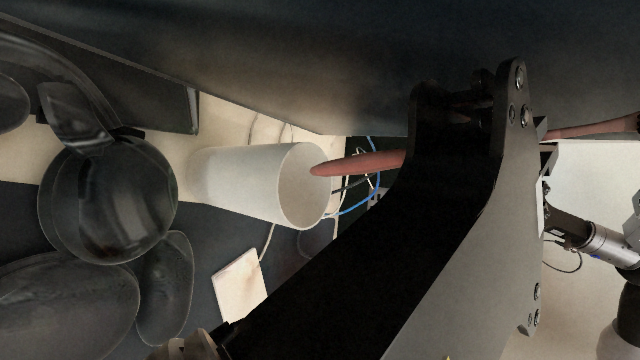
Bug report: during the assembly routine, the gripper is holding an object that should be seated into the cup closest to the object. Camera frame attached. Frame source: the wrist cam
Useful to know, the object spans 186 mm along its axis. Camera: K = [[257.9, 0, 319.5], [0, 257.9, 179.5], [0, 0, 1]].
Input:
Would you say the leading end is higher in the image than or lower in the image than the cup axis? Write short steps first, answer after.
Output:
Leading end at [310, 171], cup at [307, 186]
Gap along the axis ≈ 12.9 mm
Pushed straight in, it lands at [297, 170]
Its miss has a component of 14.4 px up in the image
Scale that way ≈ 1.22 px/mm
Offset = 14.4 / 1.22 = 11.8 mm
Final answer: higher
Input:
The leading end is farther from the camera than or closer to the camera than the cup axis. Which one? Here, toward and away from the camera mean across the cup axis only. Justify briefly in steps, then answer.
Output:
Leading end at [310, 171], cup at [307, 186]
Gap along the axis ≈ 12.9 mm
Pushed straight in, it lands at [297, 170]
Its miss has a component of 11.8 px closer to the camera
Scale that way ≈ 0.78 px/mm
Offset = 11.8 / 0.78 = 15.1 mm
Final answer: closer
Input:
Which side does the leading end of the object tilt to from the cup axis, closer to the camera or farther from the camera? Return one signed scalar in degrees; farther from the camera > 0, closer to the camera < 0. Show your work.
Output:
Leading end at [310, 171]
50 mm back along its center line: [370, 162]
If it were straight, that would be at [369, 175]
The difference has a component of 0.0 px closer to the camera
At about 0.67 px/mm, that's 0.0 / 0.67 = 0.0 mm
Its rear end leans asin(0.0 / 50) = 0° that way
Final answer: 0
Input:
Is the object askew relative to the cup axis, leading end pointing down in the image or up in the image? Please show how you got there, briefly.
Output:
Leading end at [310, 171]
50 mm back along its center line: [370, 162]
If it were straight, that would be at [369, 175]
The difference has a component of 12.6 px up in the image
At about 1.53 px/mm, that's 12.6 / 1.53 = 8.2 mm
Its rear end leans asin(8.2 / 50) = 9° that way, so its leading end points down in the image
Final answer: down
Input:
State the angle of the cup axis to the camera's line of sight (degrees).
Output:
51°
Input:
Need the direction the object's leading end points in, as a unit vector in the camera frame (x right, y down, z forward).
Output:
[-0.81, 0.10, 0.58]
